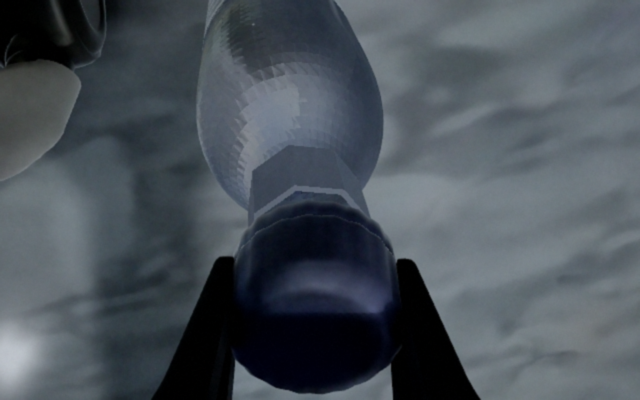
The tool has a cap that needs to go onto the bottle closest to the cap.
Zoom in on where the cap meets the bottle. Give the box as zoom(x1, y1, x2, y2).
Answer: zoom(140, 80, 460, 400)
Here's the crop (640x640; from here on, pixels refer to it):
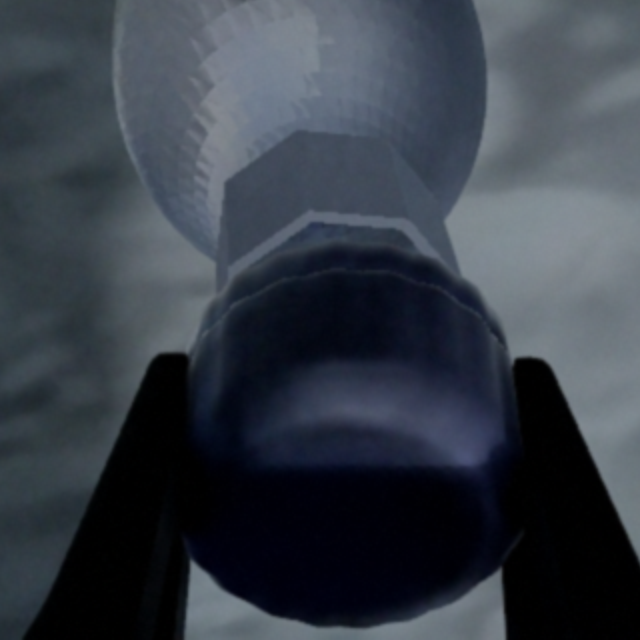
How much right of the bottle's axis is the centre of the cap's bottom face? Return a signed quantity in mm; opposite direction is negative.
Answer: 0.0
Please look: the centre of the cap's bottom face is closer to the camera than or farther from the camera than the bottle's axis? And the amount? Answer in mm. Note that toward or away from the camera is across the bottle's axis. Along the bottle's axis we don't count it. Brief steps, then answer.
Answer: Leading end at [348, 359], bottle at [341, 317]
Gap along the axis ≈ 12.5 mm
Pushed straight on, it lands at [337, 296]
Its miss has a component of 20.6 px closer to the camera
Scale that way ≈ 7.21 px/mm
Offset = 20.6 / 7.21 = 2.9 mm
Final answer: Closer, 2.9 mm
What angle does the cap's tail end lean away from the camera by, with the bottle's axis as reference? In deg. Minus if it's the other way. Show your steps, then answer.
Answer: Leading end at [348, 359]
20 mm back along its center line: [351, 495]
If it were straight, that would be at [368, 480]
The difference has a component of 13.1 px farther from the camera
At about 8.05 px/mm, that's 13.1 / 8.05 = 1.6 mm
Its tail end leans asin(1.6 / 20) = 5° that way, so its leading end points closer to the camera
Final answer: 5
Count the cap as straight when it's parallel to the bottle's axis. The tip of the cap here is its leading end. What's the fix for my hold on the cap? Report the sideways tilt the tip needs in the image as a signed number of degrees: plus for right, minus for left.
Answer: -5°
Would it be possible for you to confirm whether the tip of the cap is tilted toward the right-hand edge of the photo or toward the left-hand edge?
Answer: It is tilted toward the right-hand edge.
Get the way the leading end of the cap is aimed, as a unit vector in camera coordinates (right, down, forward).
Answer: [-0.02, -0.58, 0.81]
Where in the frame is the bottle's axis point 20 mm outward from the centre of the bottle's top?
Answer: [358, 422]
